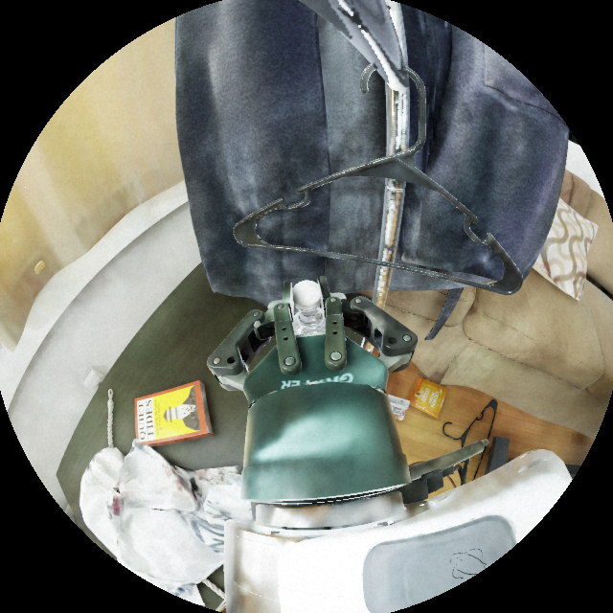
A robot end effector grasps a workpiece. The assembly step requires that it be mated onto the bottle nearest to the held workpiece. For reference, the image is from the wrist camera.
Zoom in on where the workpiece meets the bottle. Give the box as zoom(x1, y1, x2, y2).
zoom(270, 270, 370, 370)
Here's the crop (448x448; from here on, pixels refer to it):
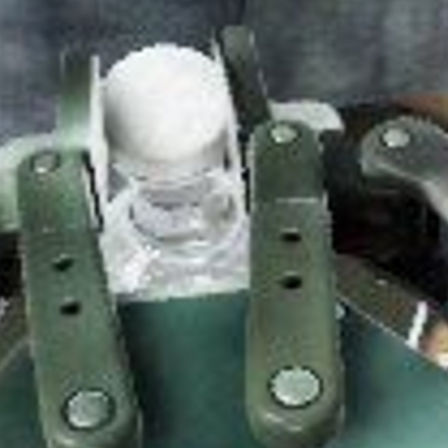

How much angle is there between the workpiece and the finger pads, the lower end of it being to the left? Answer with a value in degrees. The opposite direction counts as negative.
-0.7

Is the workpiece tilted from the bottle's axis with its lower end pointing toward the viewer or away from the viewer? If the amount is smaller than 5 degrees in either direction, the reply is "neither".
Away

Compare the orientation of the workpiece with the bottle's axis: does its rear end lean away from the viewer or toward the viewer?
Toward
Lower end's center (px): [167, 128]
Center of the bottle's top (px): [176, 176]
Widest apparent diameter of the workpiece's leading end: 133 px
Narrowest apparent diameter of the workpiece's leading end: 117 px
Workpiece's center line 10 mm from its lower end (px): [164, 105]
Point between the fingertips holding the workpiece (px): [160, 76]
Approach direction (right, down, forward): [0.11, 0.65, 0.75]
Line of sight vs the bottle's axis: 40.2 degrees
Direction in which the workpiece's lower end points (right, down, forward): [0.08, 0.44, 0.90]
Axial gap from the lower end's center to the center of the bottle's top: 16.5 mm
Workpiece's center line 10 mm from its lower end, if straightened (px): [162, 95]
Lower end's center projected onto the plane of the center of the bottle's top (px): [175, 177]
